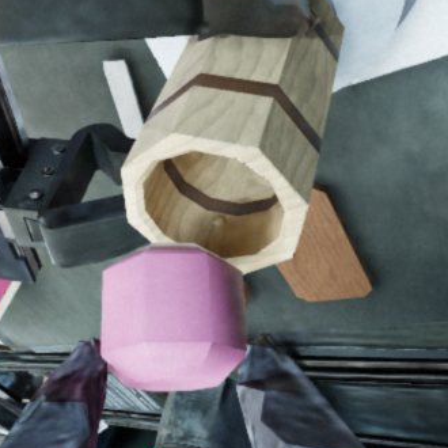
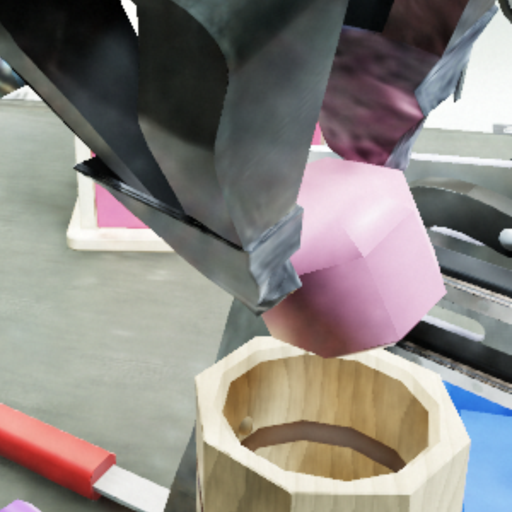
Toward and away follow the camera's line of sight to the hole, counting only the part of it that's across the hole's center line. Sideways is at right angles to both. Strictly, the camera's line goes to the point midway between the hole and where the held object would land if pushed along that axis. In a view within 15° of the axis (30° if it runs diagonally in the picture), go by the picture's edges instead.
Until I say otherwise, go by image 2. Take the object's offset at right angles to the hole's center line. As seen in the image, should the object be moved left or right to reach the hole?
Left
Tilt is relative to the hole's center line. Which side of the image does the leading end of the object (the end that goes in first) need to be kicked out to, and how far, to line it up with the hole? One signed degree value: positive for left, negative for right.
21°
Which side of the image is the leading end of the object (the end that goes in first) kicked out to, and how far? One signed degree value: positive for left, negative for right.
-21°
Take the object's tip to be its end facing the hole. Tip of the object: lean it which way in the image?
Left
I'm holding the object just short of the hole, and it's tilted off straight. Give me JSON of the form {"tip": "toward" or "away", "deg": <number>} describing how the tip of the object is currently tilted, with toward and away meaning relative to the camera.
{"tip": "away", "deg": 8}
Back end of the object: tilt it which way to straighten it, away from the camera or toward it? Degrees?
Away from the camera, 8°
